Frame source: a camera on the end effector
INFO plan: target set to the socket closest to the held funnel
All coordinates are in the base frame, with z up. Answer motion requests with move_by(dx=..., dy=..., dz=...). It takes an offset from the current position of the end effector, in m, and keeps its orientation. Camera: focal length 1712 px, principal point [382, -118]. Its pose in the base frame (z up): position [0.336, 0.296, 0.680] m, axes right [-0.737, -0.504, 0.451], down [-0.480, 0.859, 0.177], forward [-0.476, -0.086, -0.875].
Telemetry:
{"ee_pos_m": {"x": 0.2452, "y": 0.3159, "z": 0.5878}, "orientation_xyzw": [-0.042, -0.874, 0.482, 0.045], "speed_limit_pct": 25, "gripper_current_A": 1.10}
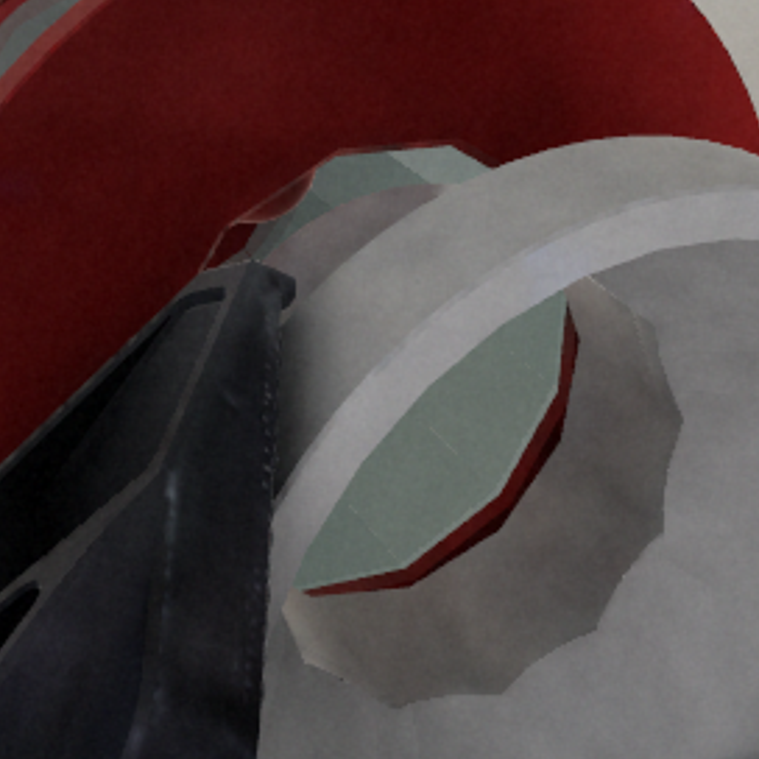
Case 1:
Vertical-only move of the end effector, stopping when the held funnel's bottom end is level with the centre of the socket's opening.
move_by(dx=0.0000, dy=0.0000, dz=-0.0075)

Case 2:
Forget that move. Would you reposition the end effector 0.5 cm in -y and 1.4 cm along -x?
move_by(dx=-0.0140, dy=-0.0050, dz=0.0000)
